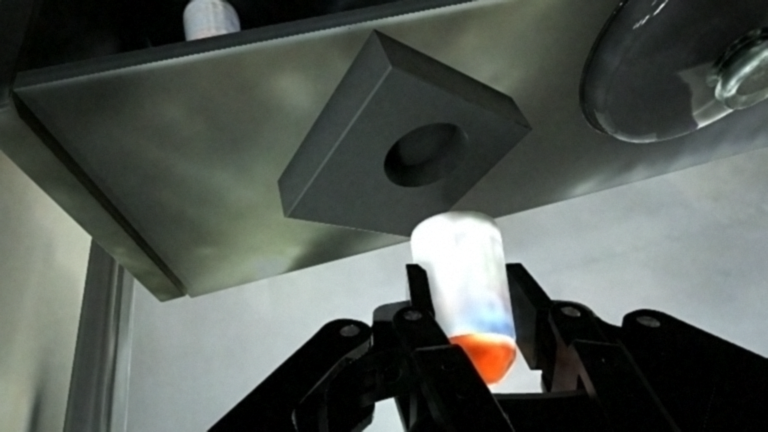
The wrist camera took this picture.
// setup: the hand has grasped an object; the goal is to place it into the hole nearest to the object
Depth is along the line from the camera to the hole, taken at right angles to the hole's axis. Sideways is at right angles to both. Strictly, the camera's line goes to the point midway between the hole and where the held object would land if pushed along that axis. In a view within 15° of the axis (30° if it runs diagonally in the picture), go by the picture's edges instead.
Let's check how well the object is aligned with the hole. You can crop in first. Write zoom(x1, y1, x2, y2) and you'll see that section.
zoom(300, 40, 680, 420)
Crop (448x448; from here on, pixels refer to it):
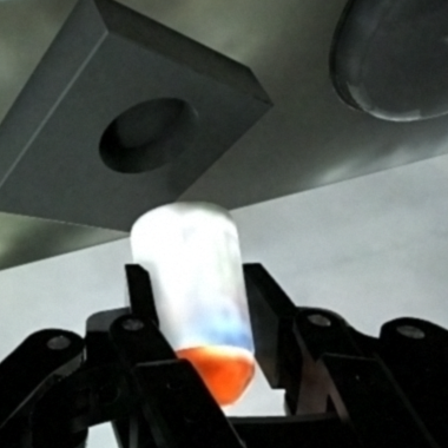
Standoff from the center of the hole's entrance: 29.4 mm
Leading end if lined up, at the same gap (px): (179, 204)
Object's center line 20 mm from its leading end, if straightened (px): (204, 279)
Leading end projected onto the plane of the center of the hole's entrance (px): (153, 164)
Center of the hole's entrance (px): (149, 138)
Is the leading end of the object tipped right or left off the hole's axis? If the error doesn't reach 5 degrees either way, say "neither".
Right
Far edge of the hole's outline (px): (161, 166)
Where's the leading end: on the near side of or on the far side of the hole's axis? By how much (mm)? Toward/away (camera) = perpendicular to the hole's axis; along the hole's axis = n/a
15.0 mm to the far side
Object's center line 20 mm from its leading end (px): (190, 282)
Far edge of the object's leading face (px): (192, 251)
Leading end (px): (181, 228)
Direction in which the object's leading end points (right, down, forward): [-0.04, -0.84, 0.55]
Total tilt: 14 degrees
